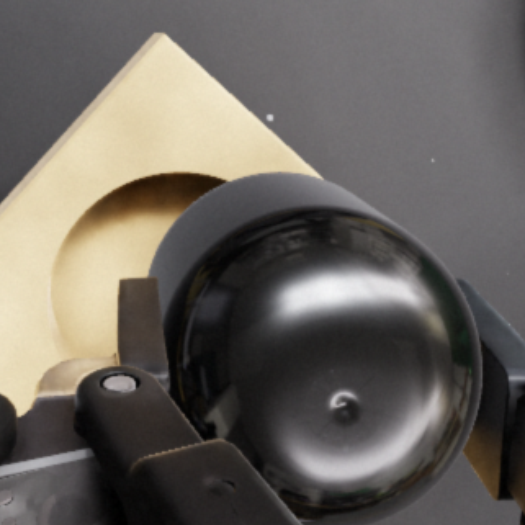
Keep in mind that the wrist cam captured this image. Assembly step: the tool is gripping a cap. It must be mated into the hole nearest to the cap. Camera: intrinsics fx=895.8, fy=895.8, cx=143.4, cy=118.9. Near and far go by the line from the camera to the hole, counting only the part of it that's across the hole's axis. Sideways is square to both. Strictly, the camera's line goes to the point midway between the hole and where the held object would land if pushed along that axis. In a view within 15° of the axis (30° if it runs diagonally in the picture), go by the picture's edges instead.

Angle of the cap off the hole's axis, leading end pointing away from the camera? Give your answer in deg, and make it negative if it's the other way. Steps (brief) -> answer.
If it were straight, the cap would be seen about 21° from end-on
It's seen about 19° from end-on
Its tail end leans 21 - 19 = 2° towards the camera, so its leading end points away from the camera
Final answer: +2
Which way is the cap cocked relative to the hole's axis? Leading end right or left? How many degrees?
0 degrees
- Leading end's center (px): (277, 303)
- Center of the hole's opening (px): (178, 301)
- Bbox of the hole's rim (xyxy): [48, 172, 307, 426]
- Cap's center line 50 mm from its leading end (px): (340, 400)
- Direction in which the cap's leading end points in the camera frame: [-0.03, -0.07, 1.00]
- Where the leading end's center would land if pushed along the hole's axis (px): (266, 288)
